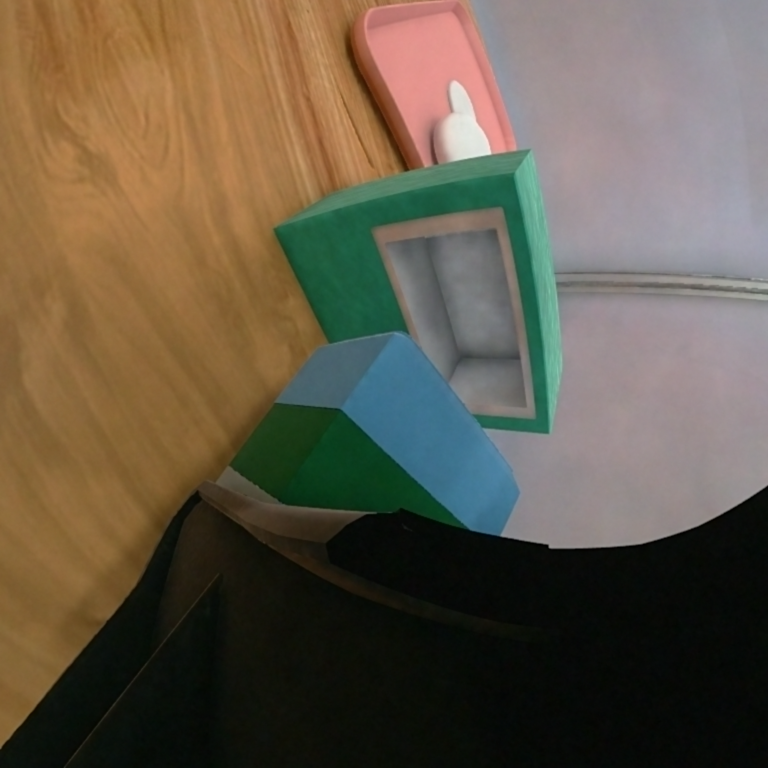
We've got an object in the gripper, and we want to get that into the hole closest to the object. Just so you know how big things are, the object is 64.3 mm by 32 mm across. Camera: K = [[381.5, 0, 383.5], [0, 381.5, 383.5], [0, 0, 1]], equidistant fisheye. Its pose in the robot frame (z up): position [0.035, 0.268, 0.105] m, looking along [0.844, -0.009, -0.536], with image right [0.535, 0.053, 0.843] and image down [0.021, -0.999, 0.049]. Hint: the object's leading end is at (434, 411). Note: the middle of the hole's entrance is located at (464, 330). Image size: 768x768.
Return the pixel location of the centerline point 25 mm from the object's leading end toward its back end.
(388, 488)
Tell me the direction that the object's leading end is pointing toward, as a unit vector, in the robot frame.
[0.61, 0.78, 0.17]
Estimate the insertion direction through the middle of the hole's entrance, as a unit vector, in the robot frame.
[0.73, 0.68, 0.00]
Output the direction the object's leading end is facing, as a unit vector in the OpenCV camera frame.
[0.51, -0.75, 0.41]
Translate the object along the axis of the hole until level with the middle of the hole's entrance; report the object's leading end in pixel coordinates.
(467, 341)
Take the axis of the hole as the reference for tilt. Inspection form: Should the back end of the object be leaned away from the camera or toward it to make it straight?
The back end should be leaned 13° toward the camera.
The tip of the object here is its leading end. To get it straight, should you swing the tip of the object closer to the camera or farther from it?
farther
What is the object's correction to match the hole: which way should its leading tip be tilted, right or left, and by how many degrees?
Left, 4 degrees
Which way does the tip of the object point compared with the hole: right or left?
Right
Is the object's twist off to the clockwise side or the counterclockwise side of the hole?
counterclockwise
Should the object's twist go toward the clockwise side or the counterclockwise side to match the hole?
clockwise
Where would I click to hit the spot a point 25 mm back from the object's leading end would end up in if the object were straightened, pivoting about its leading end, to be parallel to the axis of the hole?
(397, 485)
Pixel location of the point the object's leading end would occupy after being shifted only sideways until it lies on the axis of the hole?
(429, 400)
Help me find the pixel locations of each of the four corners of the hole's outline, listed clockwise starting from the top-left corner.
(384, 242), (496, 227), (527, 407), (440, 401)
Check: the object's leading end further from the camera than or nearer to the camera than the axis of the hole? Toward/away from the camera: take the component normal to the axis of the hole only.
further
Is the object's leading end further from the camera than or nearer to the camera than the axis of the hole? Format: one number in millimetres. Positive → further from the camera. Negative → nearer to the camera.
3
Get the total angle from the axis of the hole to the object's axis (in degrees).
13 degrees
